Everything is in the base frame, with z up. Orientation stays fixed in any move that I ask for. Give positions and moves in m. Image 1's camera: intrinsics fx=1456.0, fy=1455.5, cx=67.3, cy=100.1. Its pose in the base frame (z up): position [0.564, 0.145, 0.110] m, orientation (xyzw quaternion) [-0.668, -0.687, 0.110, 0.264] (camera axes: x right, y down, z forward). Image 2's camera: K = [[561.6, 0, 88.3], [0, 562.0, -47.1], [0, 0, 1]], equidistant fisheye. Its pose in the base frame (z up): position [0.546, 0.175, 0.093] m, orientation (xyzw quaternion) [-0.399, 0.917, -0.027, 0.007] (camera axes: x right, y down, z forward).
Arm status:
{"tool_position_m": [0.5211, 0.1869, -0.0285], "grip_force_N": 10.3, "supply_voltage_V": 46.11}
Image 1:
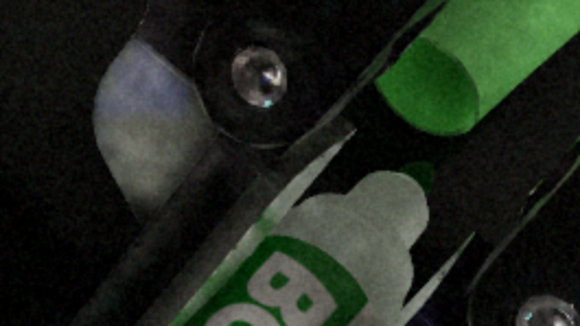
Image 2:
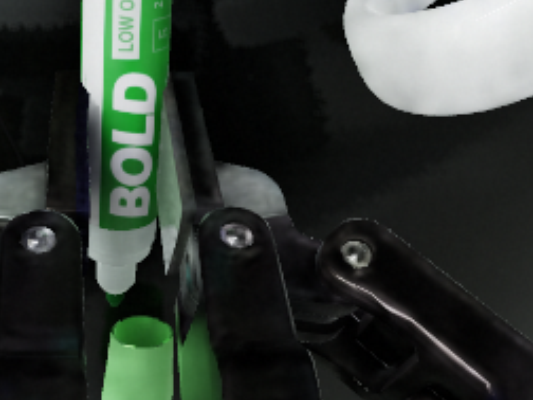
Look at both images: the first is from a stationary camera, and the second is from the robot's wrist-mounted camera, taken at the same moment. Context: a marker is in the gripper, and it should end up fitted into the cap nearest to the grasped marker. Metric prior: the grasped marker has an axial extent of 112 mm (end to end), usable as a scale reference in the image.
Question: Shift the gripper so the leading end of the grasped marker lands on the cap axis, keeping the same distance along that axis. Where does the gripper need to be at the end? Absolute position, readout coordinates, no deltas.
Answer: [0.5164, 0.1820, -0.0239]

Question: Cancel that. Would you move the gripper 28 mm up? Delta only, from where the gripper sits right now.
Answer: [0.0000, 0.0000, 0.0280]
